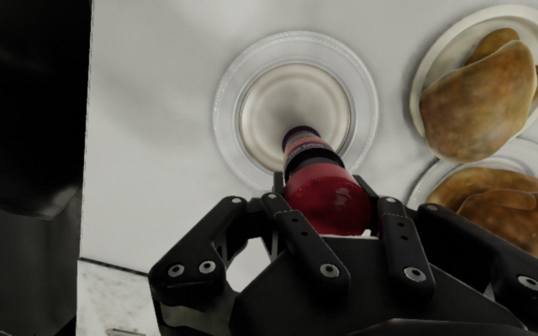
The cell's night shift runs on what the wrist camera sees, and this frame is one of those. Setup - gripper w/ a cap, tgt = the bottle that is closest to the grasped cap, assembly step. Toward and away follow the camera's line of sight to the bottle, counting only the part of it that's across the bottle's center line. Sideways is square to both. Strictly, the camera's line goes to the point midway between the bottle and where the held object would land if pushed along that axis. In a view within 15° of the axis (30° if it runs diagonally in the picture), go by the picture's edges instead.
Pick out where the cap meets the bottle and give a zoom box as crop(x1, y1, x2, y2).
crop(270, 130, 390, 250)
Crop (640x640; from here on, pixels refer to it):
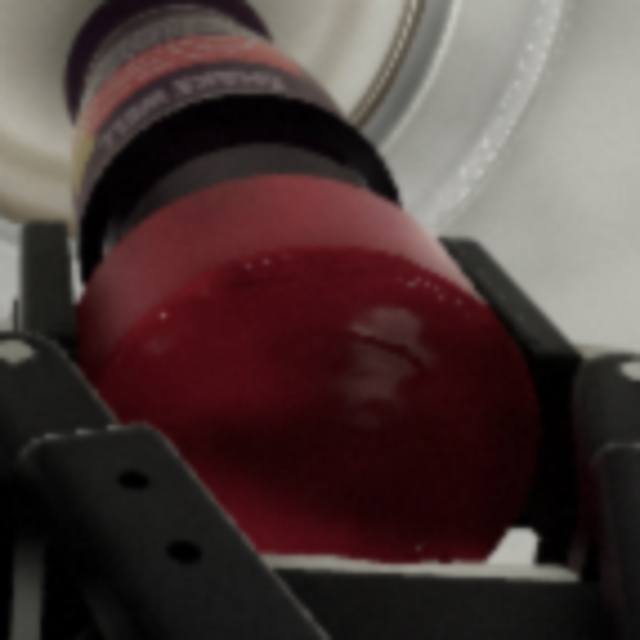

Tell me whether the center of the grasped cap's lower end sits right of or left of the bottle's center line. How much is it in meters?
left, 0.002 m

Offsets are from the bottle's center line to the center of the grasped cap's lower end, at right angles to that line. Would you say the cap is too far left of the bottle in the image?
Yes

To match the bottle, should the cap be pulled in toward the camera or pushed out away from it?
Pushed out

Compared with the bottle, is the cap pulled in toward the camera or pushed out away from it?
Pulled in

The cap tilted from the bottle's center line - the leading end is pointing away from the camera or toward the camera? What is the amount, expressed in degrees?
0°
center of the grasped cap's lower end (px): [267, 364]
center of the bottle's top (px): [253, 280]
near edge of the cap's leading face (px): [197, 189]
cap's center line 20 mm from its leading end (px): [302, 456]
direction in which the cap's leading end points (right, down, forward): [0.02, -0.37, 0.93]
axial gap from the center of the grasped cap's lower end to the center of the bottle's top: 0.030 m
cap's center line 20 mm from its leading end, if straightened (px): [302, 457]
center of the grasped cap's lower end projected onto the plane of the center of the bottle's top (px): [227, 260]
